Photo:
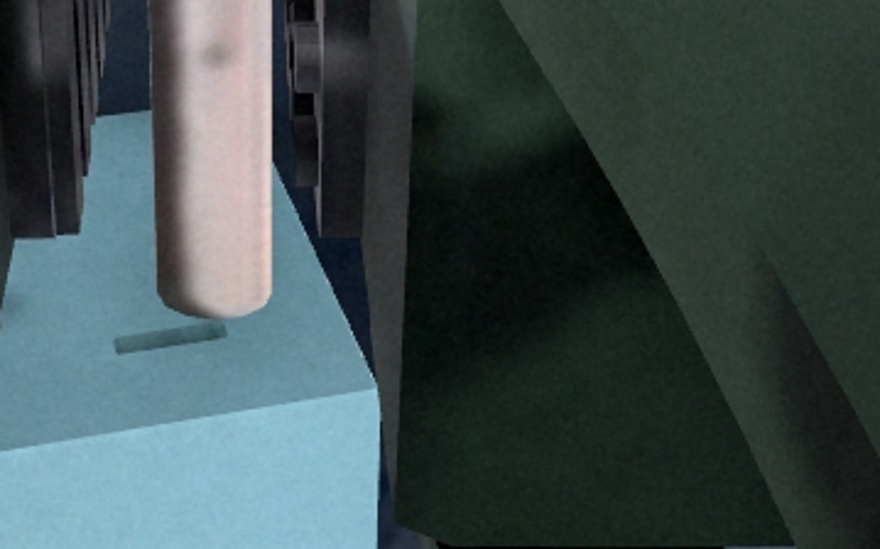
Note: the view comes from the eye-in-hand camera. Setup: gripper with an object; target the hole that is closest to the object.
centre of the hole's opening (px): (170, 337)
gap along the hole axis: 12.9 mm
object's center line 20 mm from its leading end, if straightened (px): (212, 140)
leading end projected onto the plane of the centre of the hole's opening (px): (215, 423)
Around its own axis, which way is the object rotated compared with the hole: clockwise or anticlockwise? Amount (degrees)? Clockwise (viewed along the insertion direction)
14° clockwise
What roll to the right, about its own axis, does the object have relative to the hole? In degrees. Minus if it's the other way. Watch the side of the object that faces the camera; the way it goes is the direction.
-14
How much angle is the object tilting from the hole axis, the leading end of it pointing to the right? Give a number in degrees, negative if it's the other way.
0
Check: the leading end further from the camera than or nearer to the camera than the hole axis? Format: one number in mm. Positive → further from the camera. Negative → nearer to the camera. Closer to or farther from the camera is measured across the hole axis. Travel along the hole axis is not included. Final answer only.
-13.1
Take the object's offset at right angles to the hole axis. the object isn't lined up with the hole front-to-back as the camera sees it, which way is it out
forward, toward the camera
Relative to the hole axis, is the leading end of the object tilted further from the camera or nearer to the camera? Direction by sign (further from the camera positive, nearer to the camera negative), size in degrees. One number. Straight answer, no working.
-1
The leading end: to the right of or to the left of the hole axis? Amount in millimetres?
4.7 mm right
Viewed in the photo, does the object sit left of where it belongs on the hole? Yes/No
No
